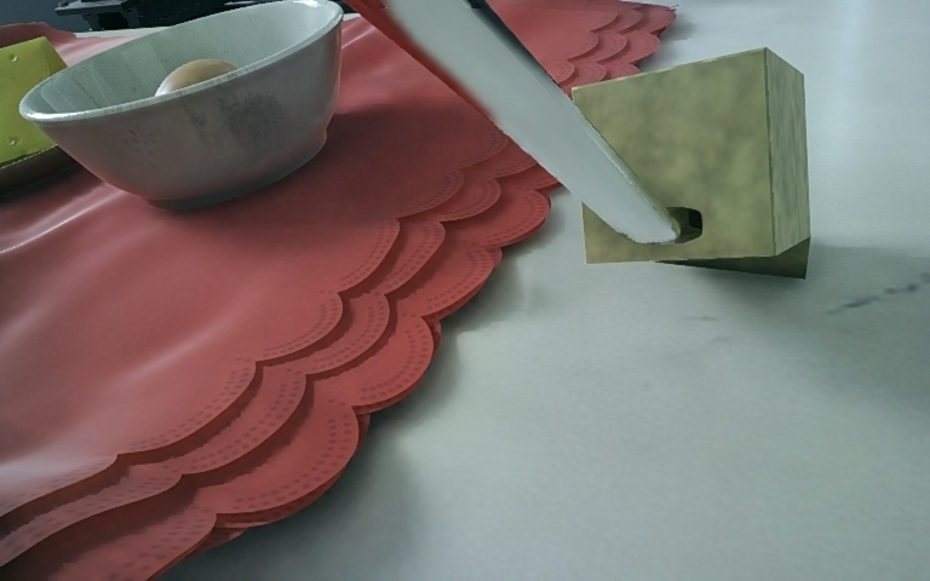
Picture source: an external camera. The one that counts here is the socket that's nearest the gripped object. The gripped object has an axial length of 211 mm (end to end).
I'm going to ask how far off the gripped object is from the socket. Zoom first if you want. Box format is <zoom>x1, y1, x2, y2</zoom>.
<zoom>530, 140, 700, 310</zoom>
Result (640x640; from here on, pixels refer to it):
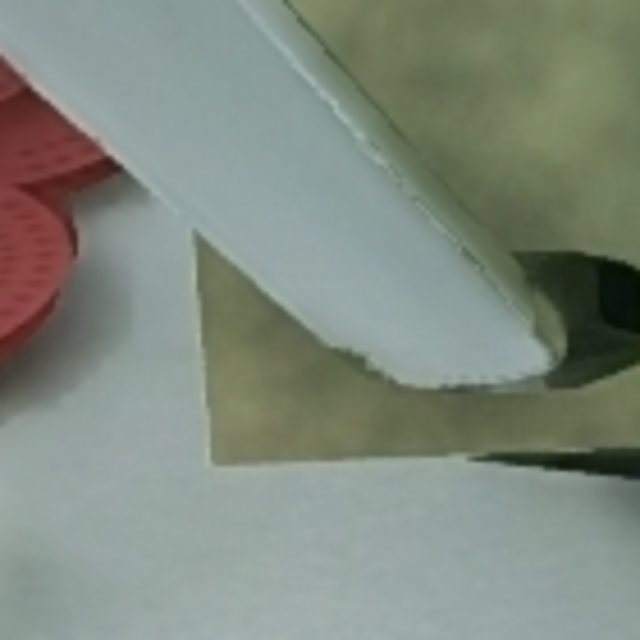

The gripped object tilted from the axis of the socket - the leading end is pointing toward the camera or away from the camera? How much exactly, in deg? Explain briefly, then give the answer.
Leading end at (467, 355)
30 mm back along its center line: (293, 187)
If it were straight, that would be at (230, 412)
The difference has a component of 96.2 px toward the camera
At about 22.28 px/mm, that's 96.2 / 22.28 = 4.3 mm
Its tail end leans asin(4.3 / 30) = 8° that way, so its leading end points away from the camera
=> 8° away

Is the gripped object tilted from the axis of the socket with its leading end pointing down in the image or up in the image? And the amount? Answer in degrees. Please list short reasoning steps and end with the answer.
Leading end at (467, 355)
30 mm back along its center line: (293, 187)
If it were straight, that would be at (230, 412)
The difference has a component of 204.1 px up in the image
At about 23.73 px/mm, that's 204.1 / 23.73 = 8.6 mm
Its tail end leans asin(8.6 / 30) = 17° that way, so its leading end points down in the image
=> 17° down

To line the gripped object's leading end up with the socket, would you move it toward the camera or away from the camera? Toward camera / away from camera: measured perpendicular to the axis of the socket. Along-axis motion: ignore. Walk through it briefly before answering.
Leading end at (467, 355), socket at (513, 323)
Gap along the axis ≈ 3.9 mm
Pushed straight in, it lands at (492, 349)
Its miss has a component of 26.3 px away from the camera
Scale that way ≈ 18.65 px/mm
Offset = 26.3 / 18.65 = 1.4 mm
=> Toward

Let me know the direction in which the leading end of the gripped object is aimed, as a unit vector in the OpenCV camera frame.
[0.49, 0.16, 0.86]

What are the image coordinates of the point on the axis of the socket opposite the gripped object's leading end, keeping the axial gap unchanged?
(489, 328)
